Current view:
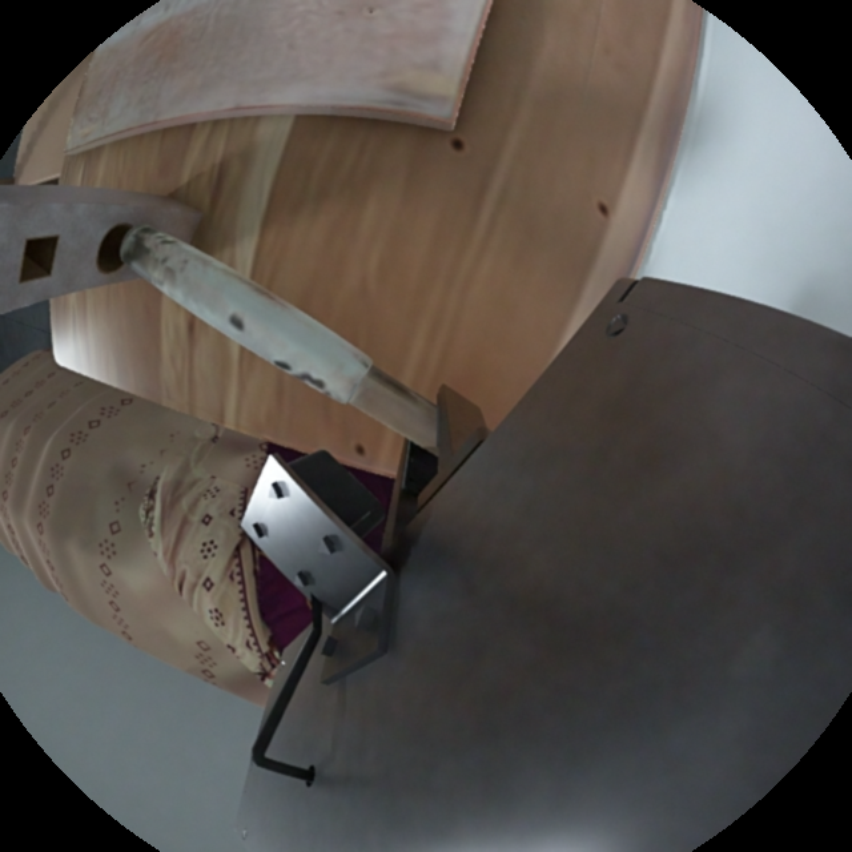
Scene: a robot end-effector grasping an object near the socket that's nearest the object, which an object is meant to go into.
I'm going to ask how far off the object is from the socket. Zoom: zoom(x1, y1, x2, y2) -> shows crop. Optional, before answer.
zoom(60, 160, 250, 350)
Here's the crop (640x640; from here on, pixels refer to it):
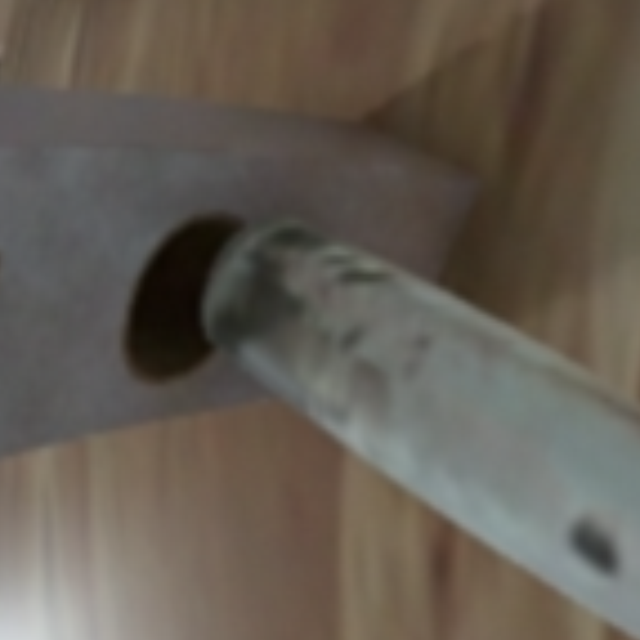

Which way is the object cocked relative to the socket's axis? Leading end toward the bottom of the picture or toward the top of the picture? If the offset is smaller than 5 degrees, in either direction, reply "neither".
neither

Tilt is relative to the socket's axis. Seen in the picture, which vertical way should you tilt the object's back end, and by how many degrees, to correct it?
Up, 2°

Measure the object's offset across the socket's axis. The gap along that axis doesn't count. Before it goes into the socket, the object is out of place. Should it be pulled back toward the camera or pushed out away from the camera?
Pulled back

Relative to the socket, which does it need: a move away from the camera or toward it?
toward

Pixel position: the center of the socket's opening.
[188, 298]

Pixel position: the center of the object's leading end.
[248, 276]

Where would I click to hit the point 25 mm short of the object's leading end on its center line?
[338, 333]

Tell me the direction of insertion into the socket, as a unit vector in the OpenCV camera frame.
[-0.84, -0.48, -0.25]

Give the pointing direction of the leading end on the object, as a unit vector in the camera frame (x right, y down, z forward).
[-0.82, -0.51, -0.24]

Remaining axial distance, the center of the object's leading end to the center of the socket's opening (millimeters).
5.0 mm

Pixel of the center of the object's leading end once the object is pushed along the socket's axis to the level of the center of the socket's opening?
[230, 267]
